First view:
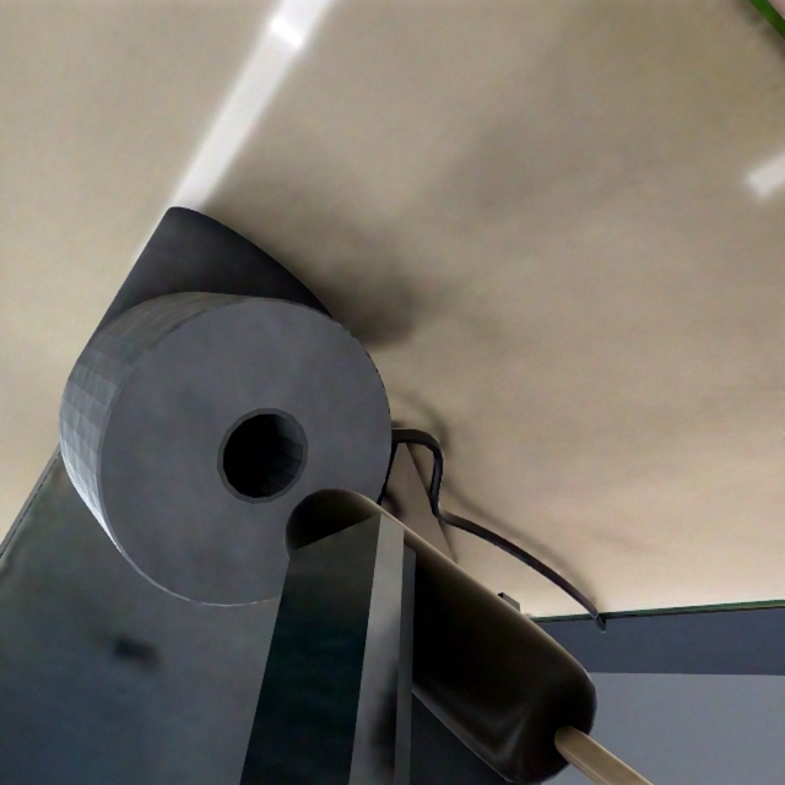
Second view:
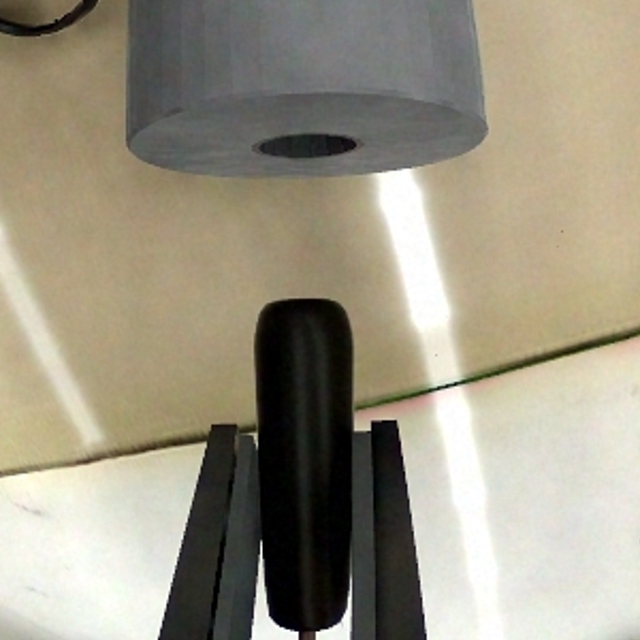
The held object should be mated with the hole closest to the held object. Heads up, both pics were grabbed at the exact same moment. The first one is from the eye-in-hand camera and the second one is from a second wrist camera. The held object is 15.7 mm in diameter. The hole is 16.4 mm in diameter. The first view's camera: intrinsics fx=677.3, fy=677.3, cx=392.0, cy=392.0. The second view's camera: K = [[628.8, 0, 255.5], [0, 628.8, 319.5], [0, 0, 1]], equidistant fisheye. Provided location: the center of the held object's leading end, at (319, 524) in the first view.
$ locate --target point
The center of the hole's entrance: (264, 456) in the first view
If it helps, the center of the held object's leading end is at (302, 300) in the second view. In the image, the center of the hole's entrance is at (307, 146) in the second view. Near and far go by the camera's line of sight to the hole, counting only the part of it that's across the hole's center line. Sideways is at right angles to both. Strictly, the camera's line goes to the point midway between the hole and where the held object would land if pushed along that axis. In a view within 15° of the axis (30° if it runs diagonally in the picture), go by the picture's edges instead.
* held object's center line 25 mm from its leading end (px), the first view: (402, 596)
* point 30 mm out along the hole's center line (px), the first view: (344, 499)
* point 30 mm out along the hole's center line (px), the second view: (314, 325)
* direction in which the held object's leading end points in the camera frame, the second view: [-0.02, -1.00, 0.04]
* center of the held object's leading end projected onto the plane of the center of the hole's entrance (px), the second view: (296, 140)
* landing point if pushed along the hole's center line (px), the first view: (254, 483)
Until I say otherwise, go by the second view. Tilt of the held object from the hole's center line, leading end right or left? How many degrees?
right, 0.1 deg
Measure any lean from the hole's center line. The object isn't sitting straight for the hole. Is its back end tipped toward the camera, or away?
Toward
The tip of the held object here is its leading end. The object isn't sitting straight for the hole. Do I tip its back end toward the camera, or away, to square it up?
Away
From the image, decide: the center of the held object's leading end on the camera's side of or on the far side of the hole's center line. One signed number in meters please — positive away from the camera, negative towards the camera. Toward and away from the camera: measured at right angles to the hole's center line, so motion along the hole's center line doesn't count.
-0.0052
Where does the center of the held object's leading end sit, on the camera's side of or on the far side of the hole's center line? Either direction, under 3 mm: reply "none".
camera's side
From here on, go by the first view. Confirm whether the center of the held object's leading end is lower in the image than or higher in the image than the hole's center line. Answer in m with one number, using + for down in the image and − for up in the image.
0.0053
